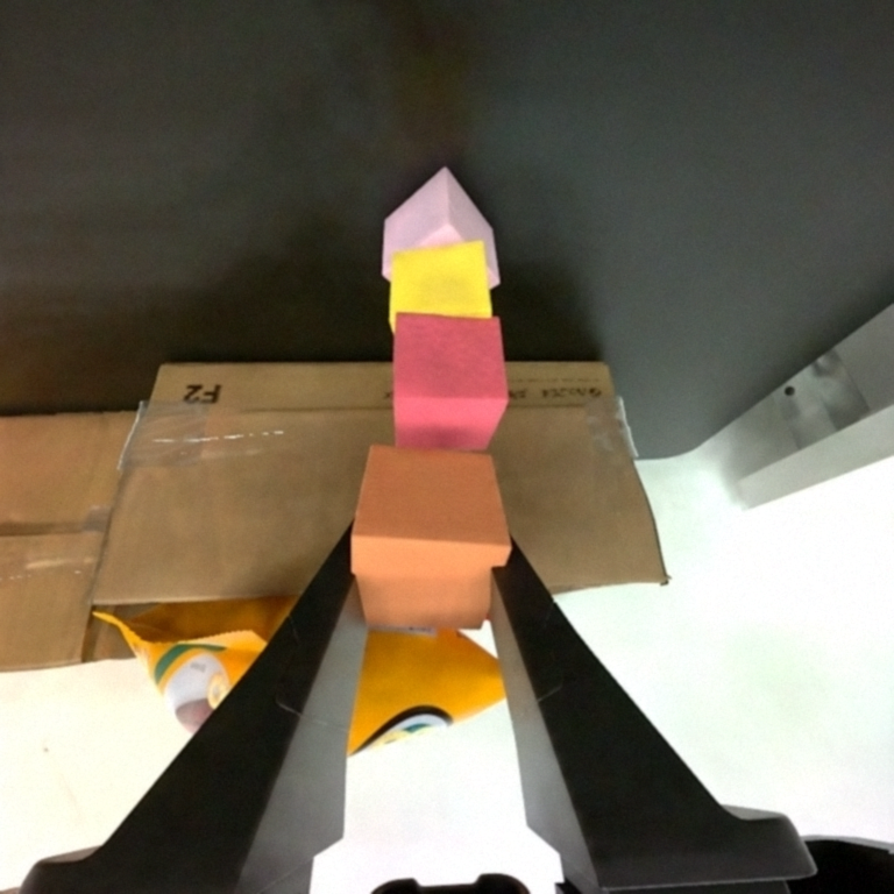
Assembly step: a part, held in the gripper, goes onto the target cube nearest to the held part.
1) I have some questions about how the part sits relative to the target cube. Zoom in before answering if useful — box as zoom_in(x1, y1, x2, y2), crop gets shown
zoom_in(210, 320, 550, 660)
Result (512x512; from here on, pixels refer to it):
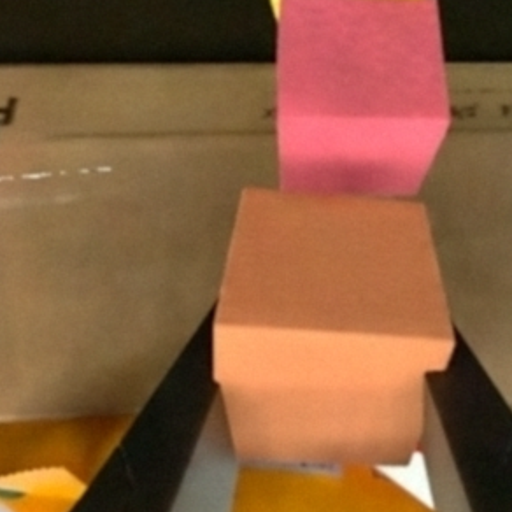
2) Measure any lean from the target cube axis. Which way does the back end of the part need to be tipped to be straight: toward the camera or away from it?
The back end needs to be tipped away from the camera.
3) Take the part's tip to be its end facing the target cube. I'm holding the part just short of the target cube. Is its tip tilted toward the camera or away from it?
Away from the camera.
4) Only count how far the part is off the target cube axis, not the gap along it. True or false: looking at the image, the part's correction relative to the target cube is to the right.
True
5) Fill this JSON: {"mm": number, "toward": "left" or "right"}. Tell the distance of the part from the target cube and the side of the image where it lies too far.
{"mm": 7.3, "toward": "left"}
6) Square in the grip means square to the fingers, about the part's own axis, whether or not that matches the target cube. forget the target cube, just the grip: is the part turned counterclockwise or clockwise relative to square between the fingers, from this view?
clockwise
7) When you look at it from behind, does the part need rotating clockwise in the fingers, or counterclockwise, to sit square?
counterclockwise
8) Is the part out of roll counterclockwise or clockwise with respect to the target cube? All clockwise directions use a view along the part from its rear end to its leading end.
Clockwise
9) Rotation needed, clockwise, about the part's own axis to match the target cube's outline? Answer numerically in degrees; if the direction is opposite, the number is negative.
-3
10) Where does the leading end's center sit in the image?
[325, 259]
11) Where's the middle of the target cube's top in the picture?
[356, 163]
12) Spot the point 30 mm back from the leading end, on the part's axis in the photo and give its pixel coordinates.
[324, 381]
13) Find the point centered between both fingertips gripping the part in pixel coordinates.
[333, 286]
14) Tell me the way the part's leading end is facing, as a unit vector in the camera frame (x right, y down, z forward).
[-0.04, -0.58, 0.81]
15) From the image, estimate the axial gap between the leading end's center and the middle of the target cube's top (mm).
22.5 mm
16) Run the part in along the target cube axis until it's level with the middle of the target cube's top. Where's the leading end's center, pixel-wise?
[324, 164]
